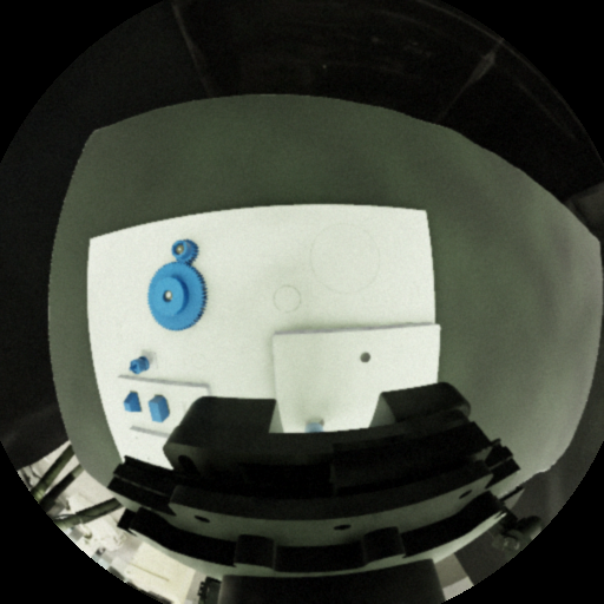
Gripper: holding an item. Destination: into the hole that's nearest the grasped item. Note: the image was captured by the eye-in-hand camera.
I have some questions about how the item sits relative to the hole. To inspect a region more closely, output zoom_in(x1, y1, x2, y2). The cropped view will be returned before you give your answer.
zoom_in(240, 380, 360, 500)
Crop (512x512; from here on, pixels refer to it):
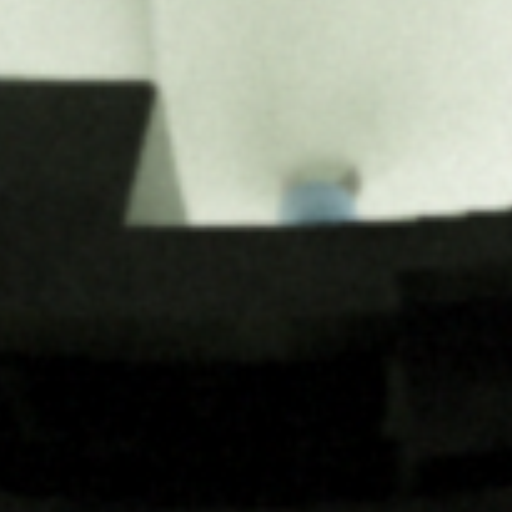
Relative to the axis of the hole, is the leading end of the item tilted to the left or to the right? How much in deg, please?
Unclear from this view: probably between 11° left and 20° right. A closer look or another angle would help.
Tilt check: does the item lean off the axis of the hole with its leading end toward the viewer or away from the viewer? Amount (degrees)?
Unclear from this view: somewhere between 3° toward and 27° away. A closer look or another angle would help.
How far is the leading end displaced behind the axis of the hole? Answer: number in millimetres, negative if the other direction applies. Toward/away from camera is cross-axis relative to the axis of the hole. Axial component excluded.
-1.8
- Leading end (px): (317, 217)
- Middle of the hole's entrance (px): (321, 187)
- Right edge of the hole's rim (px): (362, 181)
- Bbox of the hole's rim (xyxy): [280, 153, 361, 219]
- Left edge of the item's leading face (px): (275, 222)
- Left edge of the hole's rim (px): (280, 192)
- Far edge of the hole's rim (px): (325, 219)
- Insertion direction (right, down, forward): [-0.02, -0.01, 1.00]
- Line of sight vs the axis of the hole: 31°
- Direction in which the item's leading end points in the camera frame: [0.02, 0.26, 0.96]
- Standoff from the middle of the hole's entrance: 14.4 mm
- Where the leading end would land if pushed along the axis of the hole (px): (312, 180)
